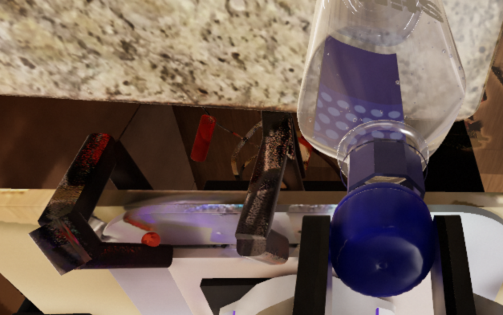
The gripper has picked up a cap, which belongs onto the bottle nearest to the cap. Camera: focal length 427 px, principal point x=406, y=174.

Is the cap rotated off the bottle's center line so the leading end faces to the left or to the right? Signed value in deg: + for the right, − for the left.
-1
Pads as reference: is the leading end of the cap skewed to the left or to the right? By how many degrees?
0°
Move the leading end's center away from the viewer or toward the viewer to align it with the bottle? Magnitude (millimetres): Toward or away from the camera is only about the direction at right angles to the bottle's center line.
2.0 mm toward
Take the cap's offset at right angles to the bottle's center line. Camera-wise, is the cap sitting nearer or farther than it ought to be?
farther
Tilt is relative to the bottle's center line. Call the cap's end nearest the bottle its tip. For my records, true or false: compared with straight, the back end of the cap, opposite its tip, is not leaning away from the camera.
True
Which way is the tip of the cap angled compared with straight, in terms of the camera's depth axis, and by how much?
Away from the camera, 14°
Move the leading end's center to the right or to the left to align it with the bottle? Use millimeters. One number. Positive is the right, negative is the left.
+1.6
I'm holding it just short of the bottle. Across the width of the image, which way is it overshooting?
To the left.
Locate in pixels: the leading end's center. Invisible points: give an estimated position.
x=381, y=221
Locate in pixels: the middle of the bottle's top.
x=385, y=200
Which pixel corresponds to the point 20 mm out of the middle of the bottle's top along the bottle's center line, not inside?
x=388, y=251
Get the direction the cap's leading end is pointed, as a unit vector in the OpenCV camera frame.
[-0.09, -0.51, 0.86]
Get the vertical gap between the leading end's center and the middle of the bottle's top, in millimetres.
7.0
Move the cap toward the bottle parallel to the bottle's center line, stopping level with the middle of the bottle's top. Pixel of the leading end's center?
x=380, y=204
